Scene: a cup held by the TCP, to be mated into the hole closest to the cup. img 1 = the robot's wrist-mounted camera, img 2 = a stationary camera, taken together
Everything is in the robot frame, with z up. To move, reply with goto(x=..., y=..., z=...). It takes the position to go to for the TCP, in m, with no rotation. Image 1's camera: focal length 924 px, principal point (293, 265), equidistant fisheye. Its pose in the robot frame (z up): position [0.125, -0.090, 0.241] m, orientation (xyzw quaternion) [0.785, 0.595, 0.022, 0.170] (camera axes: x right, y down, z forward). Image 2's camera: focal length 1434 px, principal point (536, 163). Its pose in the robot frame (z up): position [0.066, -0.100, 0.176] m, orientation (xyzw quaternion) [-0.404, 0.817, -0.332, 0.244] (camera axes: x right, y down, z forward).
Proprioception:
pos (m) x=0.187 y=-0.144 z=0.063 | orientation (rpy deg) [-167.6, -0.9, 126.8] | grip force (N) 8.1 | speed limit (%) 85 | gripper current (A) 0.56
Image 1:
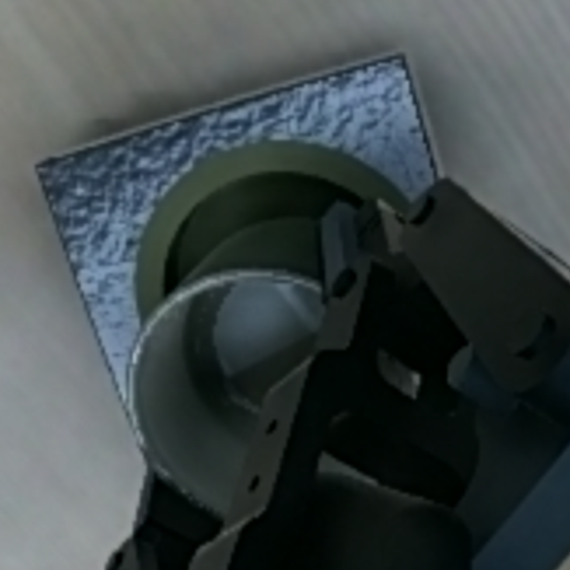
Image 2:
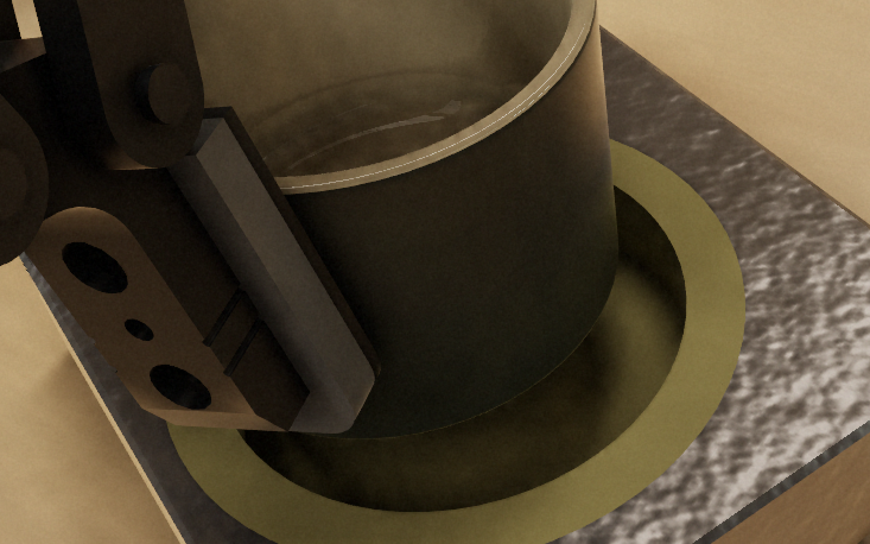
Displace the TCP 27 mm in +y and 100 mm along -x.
goto(x=0.087, y=-0.117, z=0.063)
